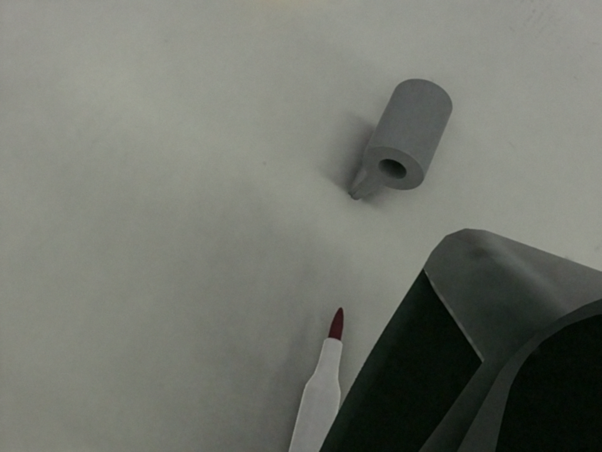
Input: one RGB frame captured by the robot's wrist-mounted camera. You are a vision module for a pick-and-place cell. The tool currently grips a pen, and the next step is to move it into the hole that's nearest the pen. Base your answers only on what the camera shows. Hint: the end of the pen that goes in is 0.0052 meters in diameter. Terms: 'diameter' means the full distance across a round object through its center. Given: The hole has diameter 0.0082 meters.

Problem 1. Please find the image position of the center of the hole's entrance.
(392, 169)
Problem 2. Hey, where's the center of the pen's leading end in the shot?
(341, 307)
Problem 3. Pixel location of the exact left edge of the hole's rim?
(378, 163)
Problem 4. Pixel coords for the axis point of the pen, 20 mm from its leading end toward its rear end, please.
(324, 384)
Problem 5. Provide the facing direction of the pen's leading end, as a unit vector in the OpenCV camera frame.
[0.24, -0.85, 0.46]
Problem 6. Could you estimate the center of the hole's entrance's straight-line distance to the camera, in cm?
15.7 cm
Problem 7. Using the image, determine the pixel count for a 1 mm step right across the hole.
3.7
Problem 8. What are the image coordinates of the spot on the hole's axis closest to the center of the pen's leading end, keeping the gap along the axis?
(338, 289)
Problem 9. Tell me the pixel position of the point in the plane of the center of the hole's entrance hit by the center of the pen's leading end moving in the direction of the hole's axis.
(392, 190)
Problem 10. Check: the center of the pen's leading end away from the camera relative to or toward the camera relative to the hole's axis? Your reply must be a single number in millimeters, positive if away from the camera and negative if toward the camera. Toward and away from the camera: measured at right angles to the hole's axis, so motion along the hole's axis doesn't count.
10
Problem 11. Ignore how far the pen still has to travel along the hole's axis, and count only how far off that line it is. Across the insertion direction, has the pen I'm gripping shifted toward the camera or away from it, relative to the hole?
It has shifted away from the camera.
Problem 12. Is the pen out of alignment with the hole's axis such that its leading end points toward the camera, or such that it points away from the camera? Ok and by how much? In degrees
0°
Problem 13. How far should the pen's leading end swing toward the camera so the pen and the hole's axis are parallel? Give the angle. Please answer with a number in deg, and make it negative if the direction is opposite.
0
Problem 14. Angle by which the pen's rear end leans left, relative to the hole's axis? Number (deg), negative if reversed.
-11
